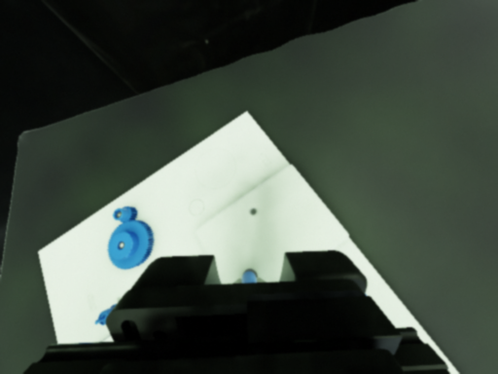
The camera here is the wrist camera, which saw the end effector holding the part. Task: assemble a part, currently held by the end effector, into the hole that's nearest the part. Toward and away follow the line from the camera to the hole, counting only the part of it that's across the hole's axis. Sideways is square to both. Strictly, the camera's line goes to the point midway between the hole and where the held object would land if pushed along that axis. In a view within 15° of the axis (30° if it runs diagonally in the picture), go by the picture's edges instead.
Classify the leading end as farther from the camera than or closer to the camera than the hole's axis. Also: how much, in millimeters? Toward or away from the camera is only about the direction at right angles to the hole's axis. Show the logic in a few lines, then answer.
Leading end at (249, 278), hole at (250, 276)
Gap along the axis ≈ 5.0 mm
Pushed straight in, it lands at (249, 277)
Its miss has a component of 0.5 px farther from the camera
Scale that way ≈ 0.95 px/mm
Offset = 0.5 / 0.95 = 0.5 mm
=> Farther, 0.5 mm
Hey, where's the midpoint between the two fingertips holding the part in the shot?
(248, 282)
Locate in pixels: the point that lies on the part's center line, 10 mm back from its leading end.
(249, 282)
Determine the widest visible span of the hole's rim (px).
17 px
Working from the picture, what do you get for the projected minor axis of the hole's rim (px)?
14 px
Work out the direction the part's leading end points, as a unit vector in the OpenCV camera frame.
[-0.01, 0.22, 0.98]
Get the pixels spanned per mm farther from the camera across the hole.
1.0
